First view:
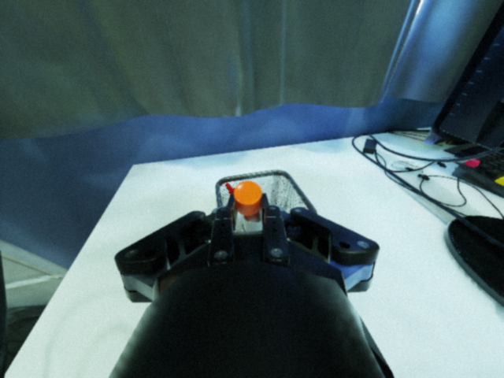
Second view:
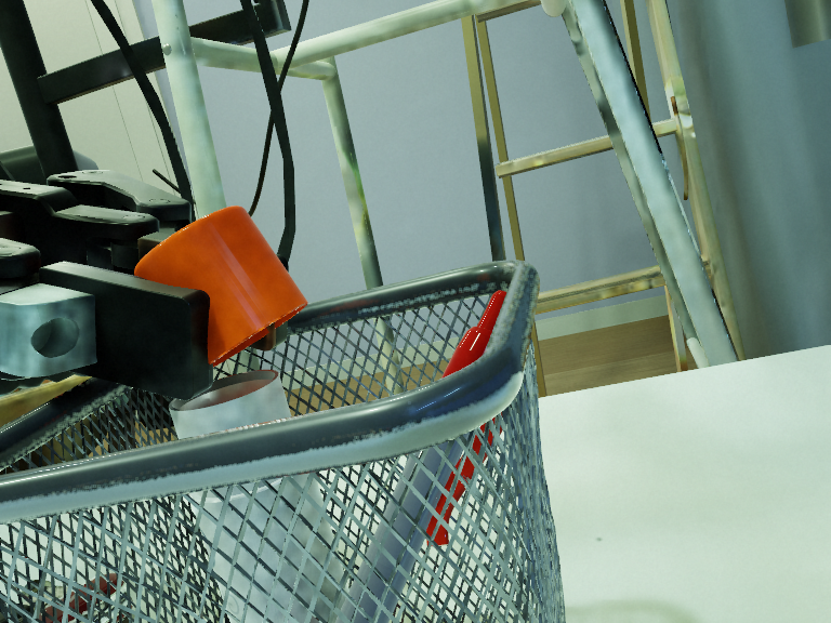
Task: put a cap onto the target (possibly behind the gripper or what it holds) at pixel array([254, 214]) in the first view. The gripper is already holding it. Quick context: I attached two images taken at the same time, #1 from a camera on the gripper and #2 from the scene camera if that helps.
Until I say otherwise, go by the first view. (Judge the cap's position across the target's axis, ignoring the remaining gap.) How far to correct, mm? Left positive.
-5.9 mm
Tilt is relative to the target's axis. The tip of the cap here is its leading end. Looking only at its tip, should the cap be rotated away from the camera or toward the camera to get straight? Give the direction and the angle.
Toward the camera, 20.9°
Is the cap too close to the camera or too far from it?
Too far
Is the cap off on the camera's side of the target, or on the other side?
the other side
